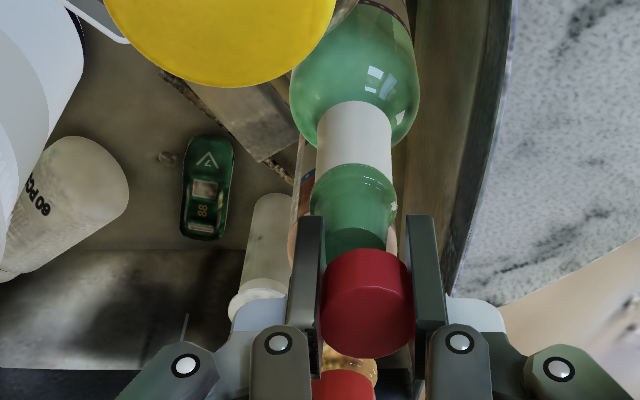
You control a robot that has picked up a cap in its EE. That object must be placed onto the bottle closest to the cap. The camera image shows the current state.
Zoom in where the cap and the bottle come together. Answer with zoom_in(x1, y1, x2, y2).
zoom_in(270, 190, 450, 370)
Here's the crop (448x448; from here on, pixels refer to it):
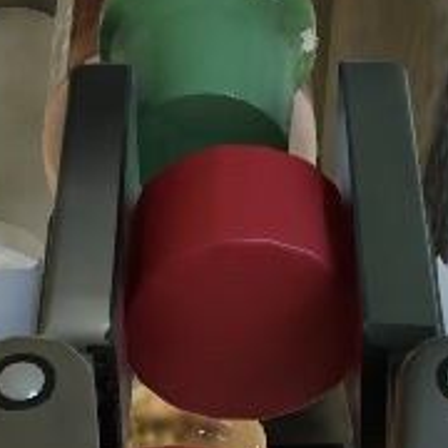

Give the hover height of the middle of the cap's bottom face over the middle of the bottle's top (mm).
12.4

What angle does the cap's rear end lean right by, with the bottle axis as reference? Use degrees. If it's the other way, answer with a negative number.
0.4

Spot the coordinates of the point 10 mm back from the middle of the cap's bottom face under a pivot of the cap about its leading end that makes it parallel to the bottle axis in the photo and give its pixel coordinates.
(240, 309)

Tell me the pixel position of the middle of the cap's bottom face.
(238, 234)

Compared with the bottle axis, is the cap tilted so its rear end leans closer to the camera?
Yes

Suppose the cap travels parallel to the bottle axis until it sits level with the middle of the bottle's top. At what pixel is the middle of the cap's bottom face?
(236, 150)

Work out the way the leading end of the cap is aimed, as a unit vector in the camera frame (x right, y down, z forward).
[0.04, -0.55, 0.84]

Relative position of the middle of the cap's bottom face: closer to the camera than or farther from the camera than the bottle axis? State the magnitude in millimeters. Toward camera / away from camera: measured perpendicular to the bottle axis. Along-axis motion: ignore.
0.5 mm closer

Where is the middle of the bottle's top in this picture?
(206, 154)

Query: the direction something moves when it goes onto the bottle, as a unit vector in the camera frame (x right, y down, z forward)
[0.04, -0.62, 0.78]

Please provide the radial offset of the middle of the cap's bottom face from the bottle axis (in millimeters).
3.3
